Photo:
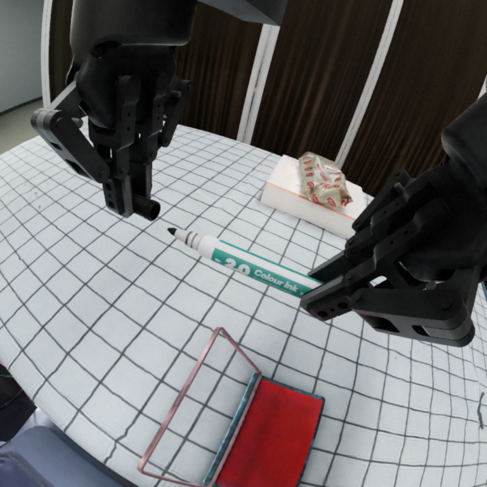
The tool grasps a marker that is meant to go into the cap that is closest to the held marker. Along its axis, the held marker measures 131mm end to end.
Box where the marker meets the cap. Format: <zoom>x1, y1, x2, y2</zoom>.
<zoom>110, 170, 210, 270</zoom>
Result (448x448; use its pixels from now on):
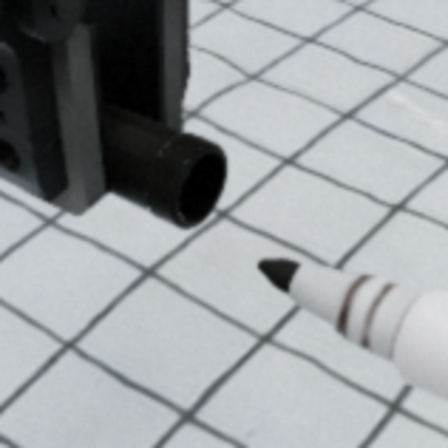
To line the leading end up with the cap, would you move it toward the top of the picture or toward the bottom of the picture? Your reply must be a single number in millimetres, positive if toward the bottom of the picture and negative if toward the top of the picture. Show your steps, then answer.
Leading end at x=259, y=263, cap at x=202, y=187
Gap along the axis ≈ 16.9 mm
Pushed straight in, it lands at x=181, y=227
Its miss has a component of 45.2 px toward the bottom of the picture
Scale that way ≈ 5.78 px/mm
Offset = 45.2 / 5.78 = 7.8 mm
=> -7.8
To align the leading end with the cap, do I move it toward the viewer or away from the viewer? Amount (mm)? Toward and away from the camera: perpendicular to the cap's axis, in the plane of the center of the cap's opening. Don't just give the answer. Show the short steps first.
Leading end at x=259, y=263, cap at x=202, y=187
Gap along the axis ≈ 16.9 mm
Pushed straight in, it lands at x=181, y=227
Its miss has a component of 3.2 px toward the viewer
Scale that way ≈ 2.87 px/mm
Offset = 3.2 / 2.87 = 1.1 mm
=> away, 1.1 mm
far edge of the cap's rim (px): x=218, y=195
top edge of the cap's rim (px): x=217, y=153
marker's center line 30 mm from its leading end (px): x=416, y=332
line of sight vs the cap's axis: 60°
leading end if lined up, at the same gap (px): x=280, y=221
